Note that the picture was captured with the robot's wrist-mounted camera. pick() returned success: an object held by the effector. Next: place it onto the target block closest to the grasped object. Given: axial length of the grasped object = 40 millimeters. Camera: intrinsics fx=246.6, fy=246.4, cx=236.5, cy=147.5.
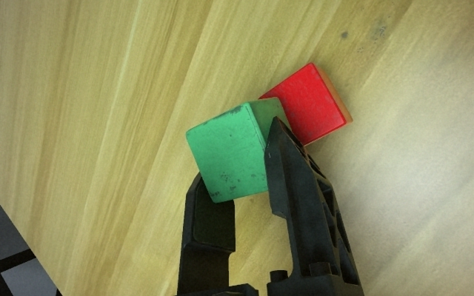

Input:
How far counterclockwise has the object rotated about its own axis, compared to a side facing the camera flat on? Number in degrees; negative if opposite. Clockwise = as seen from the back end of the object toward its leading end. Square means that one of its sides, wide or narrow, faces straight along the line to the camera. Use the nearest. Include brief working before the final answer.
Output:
Across its leading end, its midline runs from (249, 109) to (274, 170)
Square to the camera, that would run from (246, 111) to (277, 169)
So it's rolled about 7° clockwise
Final answer: -7

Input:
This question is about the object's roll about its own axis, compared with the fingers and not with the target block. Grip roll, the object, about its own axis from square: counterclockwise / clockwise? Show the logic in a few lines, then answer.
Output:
Across its leading end, its midline runs from (249, 109) to (274, 170)
Square in the fingers, that would run from (245, 111) to (277, 169)
So it's rolled about 8° clockwise
Final answer: clockwise

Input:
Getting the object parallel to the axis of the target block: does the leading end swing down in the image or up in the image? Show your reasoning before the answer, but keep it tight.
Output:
Leading end at (261, 140)
30 mm back along its center line: (238, 152)
If it were straight, that would be at (236, 146)
The difference has a component of 6.5 px down in the image
At about 1.99 px/mm, that's 6.5 / 1.99 = 3.3 mm
Its back end leans asin(3.3 / 30) = 6° that way, so its leading end points up in the image
Final answer: down

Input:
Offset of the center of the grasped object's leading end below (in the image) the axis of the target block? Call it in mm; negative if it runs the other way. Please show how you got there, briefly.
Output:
Leading end at (261, 140), target block at (297, 110)
Gap along the axis ≈ 8.1 mm
Pushed straight on, it lands at (266, 139)
Its miss has a component of 24.2 px down in the image
Scale that way ≈ 1.65 px/mm
Offset = 24.2 / 1.65 = 14.7 mm
Final answer: 14.7

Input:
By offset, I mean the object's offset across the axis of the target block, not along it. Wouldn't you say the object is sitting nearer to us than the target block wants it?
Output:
No

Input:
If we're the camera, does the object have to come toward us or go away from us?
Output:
toward us

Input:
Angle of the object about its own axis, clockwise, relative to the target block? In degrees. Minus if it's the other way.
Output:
9
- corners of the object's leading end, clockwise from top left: (223, 121), (278, 95), (305, 162), (247, 178)
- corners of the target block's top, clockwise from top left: (254, 99), (311, 60), (347, 123), (284, 155)
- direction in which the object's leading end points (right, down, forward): [0.48, -0.23, 0.85]
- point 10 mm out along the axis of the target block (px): (291, 110)
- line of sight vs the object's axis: 26 degrees
